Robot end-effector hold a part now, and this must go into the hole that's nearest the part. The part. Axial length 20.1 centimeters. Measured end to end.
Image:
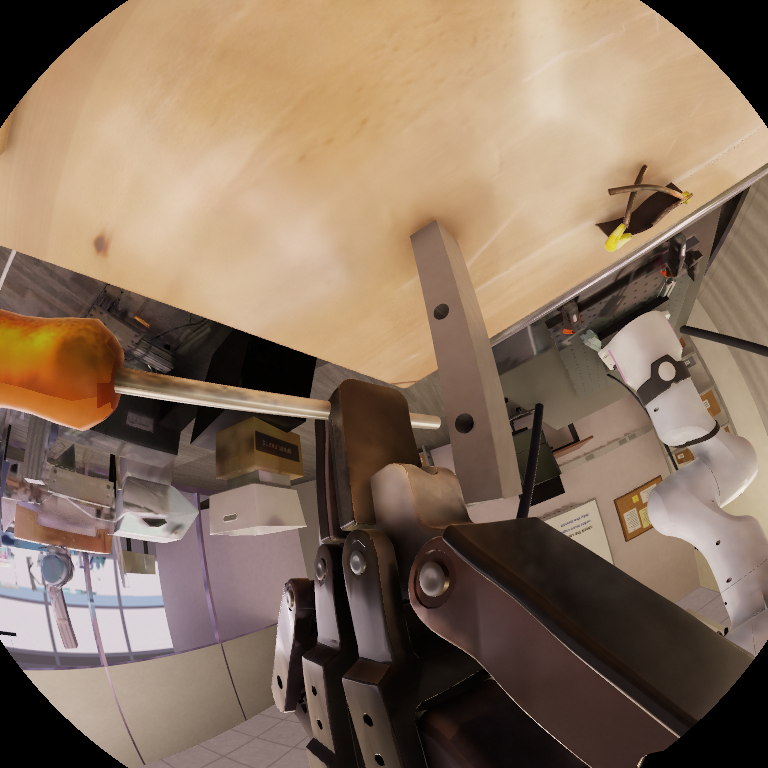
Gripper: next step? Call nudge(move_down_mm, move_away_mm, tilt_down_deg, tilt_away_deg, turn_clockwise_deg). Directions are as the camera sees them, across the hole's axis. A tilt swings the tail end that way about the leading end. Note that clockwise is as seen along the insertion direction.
nudge(-2.0, 1.8, -5, -12, 0)
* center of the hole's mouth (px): (464, 423)
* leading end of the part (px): (436, 422)
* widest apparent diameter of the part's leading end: 13 px
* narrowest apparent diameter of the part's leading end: 9 px
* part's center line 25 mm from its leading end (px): (374, 416)
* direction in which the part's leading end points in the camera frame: [0.81, 0.15, 0.57]
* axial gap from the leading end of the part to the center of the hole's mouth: 0.022 m
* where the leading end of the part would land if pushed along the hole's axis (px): (466, 429)
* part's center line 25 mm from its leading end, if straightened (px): (387, 411)
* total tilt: 12.8°
